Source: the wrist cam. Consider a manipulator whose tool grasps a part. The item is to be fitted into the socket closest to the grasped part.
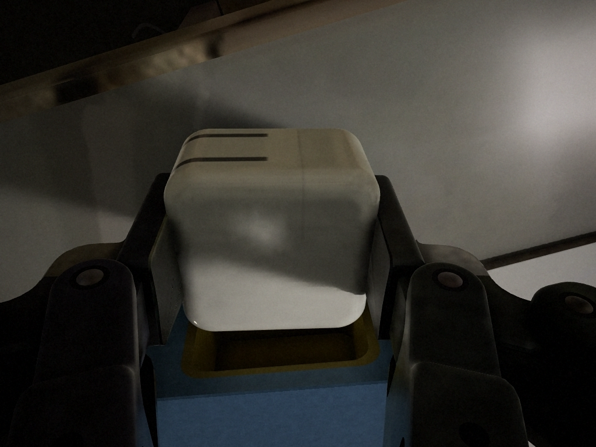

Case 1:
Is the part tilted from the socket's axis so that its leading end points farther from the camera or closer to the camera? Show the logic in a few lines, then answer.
Leading end at (275,297)
30 mm back along its center line: (273,204)
If it were straight, that would be at (264,208)
The difference has a component of 3.5 px farther from the camera
At about 2.39 px/mm, that's 3.5 / 2.39 = 1.5 mm
Its back end leans asin(1.5 / 30) = 3° that way, so its leading end points closer to the camera
Answer: Closer
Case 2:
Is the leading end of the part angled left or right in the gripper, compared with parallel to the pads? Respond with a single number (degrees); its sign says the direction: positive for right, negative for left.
2
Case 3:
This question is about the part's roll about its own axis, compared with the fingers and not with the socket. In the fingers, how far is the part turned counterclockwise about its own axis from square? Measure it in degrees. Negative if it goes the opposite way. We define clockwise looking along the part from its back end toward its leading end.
1
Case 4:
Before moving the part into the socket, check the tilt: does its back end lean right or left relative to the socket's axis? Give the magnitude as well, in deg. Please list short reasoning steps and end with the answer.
Leading end at (275,297)
30 mm back along its center line: (273,204)
If it were straight, that would be at (264,208)
The difference has a component of 9.3 px right
At about 4.26 px/mm, that's 9.3 / 4.26 = 2.2 mm
Its back end leans asin(2.2 / 30) = 4° that way, so its leading end points left
Answer: Right, 4°
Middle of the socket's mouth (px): (279,320)
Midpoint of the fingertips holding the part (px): (274,204)
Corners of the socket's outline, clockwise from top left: (203,288), (353,276), (371,358), (189,373)
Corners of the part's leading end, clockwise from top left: (209,269), (339,266), (353,331), (197,336)
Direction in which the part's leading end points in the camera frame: [-0.01, 0.83, 0.55]
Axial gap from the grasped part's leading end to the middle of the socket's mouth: 9.1 mm
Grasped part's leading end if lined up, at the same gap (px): (277,298)
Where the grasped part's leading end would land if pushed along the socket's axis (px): (278,319)
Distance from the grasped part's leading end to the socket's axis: 0.5 mm
